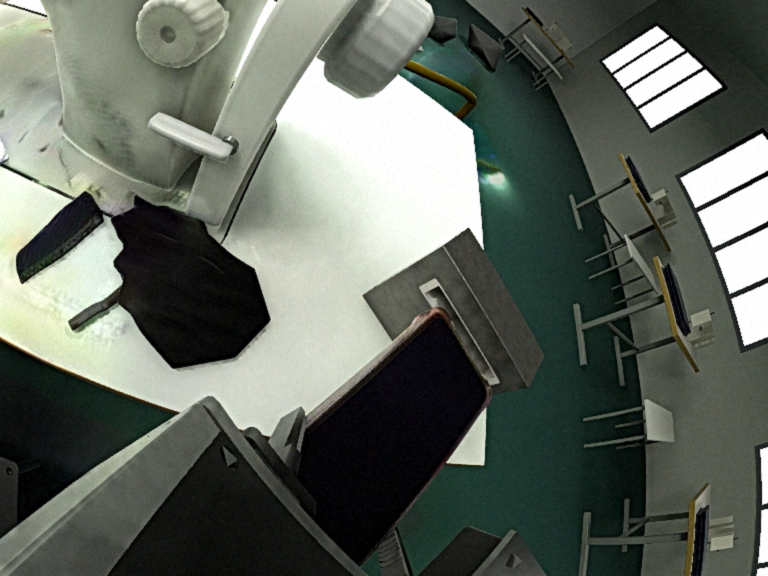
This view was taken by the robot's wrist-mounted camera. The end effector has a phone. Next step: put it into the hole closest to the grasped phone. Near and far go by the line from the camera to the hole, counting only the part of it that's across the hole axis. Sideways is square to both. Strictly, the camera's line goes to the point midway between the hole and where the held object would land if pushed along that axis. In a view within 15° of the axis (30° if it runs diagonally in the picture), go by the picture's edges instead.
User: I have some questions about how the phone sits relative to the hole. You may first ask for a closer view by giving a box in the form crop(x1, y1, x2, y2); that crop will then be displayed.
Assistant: crop(190, 166, 600, 576)
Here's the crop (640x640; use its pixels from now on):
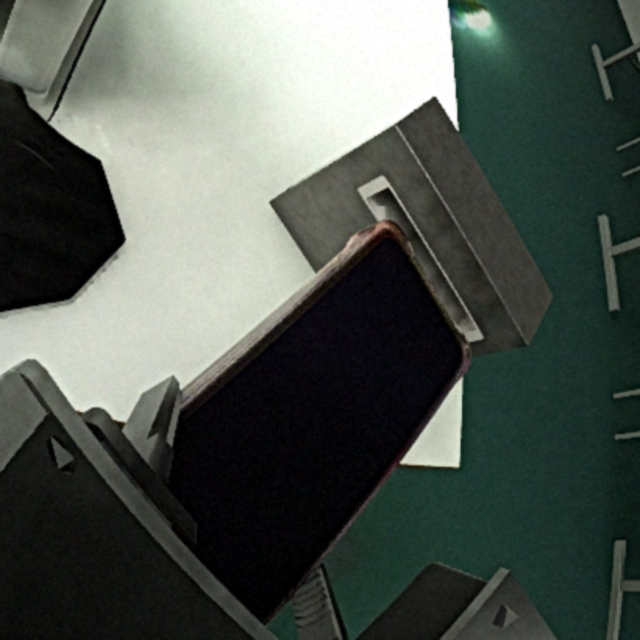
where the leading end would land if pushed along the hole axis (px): (438, 274)
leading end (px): (425, 289)
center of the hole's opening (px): (422, 265)
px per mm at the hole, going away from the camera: 1.5
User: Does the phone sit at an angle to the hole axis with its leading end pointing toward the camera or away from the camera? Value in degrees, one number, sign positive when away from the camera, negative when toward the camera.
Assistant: 0
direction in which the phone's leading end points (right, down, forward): [0.60, -0.42, 0.67]
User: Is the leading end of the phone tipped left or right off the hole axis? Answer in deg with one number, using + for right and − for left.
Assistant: 0
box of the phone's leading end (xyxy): [375, 220, 473, 351]
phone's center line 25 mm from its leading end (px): (399, 321)
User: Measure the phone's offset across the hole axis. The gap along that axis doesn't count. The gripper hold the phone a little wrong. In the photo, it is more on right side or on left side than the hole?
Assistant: Right side
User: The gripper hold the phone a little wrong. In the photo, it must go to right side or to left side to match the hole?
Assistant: Left side
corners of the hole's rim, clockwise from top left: (365, 198), (388, 186), (477, 329), (451, 335)
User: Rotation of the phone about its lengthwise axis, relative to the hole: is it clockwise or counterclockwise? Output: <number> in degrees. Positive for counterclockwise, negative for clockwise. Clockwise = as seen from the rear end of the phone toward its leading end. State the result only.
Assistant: -1
